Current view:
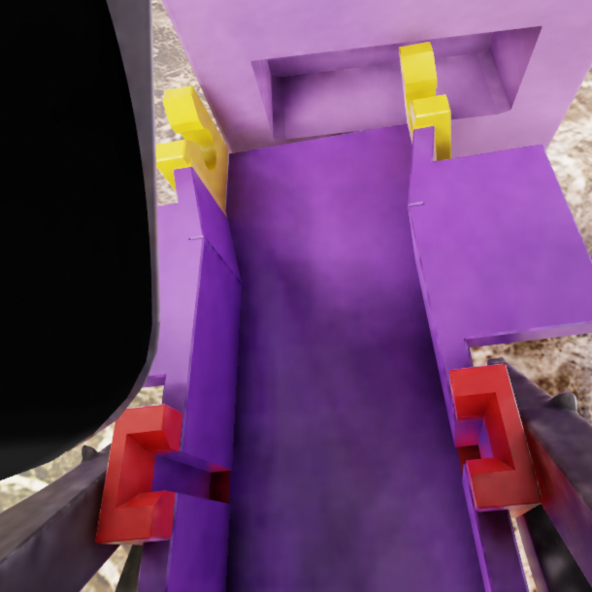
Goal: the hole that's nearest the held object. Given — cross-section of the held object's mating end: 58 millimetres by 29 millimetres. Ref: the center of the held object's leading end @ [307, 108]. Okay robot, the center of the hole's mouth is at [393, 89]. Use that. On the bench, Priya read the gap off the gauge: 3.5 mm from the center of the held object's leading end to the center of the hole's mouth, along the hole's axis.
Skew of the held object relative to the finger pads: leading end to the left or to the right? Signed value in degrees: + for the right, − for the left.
-1

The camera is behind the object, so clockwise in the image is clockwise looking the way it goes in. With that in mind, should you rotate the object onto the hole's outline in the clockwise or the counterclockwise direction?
Rotate it in the clockwise direction.

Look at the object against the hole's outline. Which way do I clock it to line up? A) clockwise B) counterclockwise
A

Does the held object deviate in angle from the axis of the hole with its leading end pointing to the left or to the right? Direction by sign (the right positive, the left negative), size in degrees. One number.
0

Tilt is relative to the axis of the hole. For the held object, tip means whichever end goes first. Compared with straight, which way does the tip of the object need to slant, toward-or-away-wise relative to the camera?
Toward the camera

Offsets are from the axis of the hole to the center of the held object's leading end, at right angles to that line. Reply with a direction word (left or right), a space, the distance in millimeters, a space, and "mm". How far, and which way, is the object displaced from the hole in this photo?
left 20.6 mm

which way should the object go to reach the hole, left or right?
right

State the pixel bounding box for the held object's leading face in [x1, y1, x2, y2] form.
[164, 40, 434, 162]

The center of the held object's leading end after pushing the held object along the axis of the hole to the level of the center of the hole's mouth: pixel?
[306, 96]

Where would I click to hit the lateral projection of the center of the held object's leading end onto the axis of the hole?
[395, 101]
